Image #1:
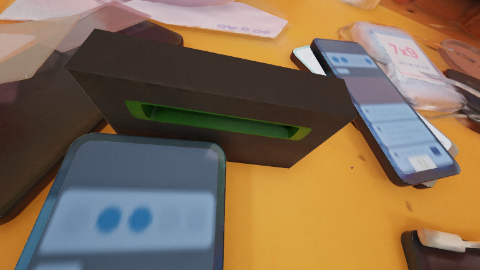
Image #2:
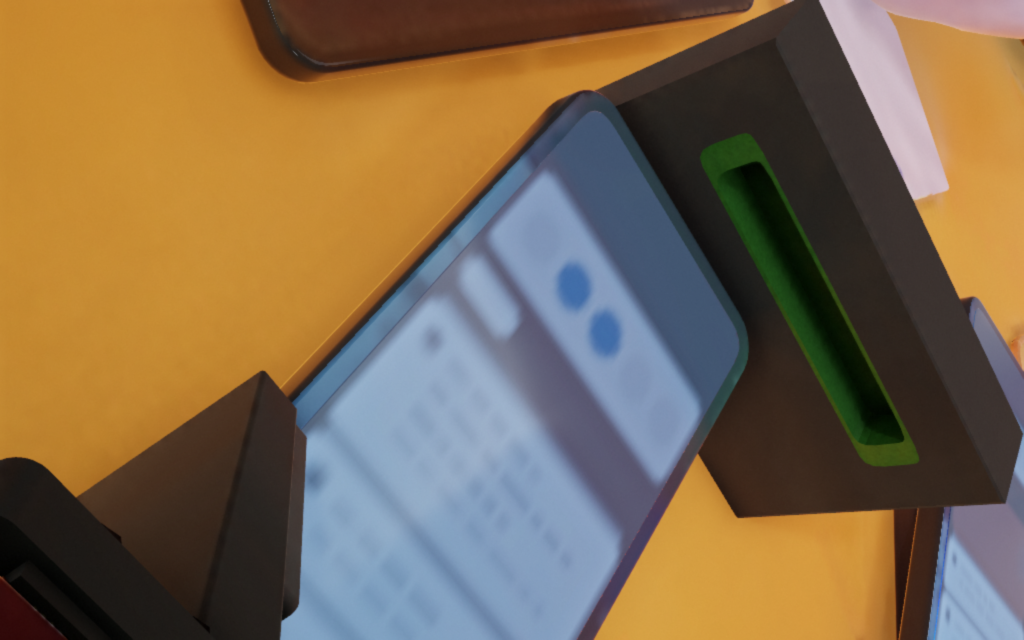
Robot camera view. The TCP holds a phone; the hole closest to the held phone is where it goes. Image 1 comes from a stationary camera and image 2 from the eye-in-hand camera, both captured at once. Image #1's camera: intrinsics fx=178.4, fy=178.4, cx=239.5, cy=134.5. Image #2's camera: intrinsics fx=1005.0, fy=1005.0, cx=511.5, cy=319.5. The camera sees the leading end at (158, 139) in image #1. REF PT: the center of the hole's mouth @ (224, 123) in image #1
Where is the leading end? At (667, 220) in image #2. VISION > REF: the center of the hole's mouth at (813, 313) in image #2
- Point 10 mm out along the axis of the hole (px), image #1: (222, 142)
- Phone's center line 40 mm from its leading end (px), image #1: (139, 230)
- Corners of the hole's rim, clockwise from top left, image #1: (139, 103), (300, 127), (290, 138), (146, 118)
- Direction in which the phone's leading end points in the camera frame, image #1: [-0.01, -0.90, 0.44]
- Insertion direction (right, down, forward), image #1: [0.04, -0.86, 0.51]
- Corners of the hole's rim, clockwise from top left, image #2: (712, 175), (761, 159), (908, 442), (858, 447)
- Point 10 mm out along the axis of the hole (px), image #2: (798, 342)
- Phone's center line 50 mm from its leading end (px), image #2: (548, 385)
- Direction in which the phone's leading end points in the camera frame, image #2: [0.50, -0.63, 0.59]
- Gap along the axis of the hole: 0.004 m
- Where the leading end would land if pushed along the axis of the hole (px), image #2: (676, 209)
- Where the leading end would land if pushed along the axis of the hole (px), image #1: (161, 132)

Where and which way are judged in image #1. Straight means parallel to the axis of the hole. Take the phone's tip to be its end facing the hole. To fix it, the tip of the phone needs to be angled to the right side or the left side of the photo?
It needs to be angled to the right side.

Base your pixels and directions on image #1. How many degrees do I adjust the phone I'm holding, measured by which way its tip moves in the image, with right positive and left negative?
4°

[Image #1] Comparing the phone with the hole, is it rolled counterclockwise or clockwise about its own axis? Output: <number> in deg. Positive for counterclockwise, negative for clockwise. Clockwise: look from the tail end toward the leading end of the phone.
-1

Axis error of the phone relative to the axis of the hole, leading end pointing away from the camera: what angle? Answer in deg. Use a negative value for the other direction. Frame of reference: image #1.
-3

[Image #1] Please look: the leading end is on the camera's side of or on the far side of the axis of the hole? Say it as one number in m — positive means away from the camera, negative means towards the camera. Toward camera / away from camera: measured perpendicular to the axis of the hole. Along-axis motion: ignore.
0.021

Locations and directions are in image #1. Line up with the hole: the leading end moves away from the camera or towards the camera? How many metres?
Towards, 0.021 m
